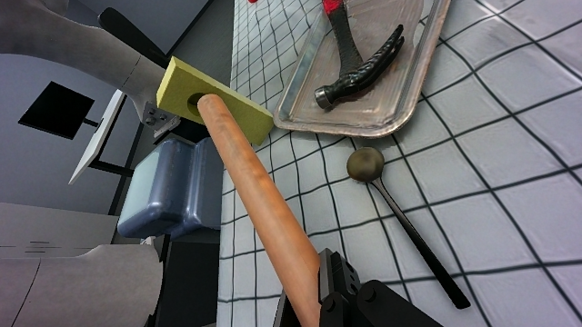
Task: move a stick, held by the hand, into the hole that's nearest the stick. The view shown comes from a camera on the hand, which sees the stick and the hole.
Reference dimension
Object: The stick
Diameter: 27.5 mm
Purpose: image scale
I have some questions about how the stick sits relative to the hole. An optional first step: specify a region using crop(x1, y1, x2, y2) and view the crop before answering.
crop(170, 50, 280, 160)
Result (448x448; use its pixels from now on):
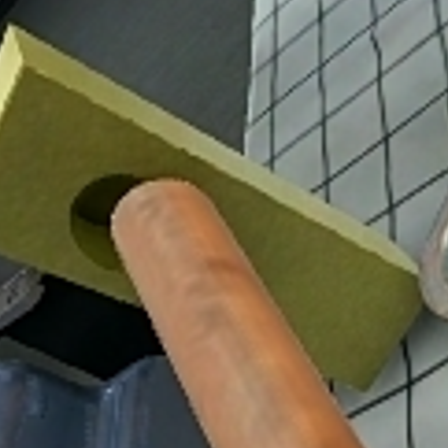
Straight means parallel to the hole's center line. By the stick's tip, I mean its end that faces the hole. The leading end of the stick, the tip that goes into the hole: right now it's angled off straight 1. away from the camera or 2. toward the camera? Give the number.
2
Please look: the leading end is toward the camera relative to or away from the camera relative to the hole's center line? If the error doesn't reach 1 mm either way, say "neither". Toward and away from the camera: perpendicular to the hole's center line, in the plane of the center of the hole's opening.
Toward
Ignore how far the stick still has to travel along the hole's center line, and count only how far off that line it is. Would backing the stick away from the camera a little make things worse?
No
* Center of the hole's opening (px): (126, 225)
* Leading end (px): (165, 225)
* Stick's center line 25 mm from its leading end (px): (194, 278)
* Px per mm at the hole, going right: 3.7
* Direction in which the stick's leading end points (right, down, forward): [-0.51, -0.69, 0.51]
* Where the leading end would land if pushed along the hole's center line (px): (151, 199)
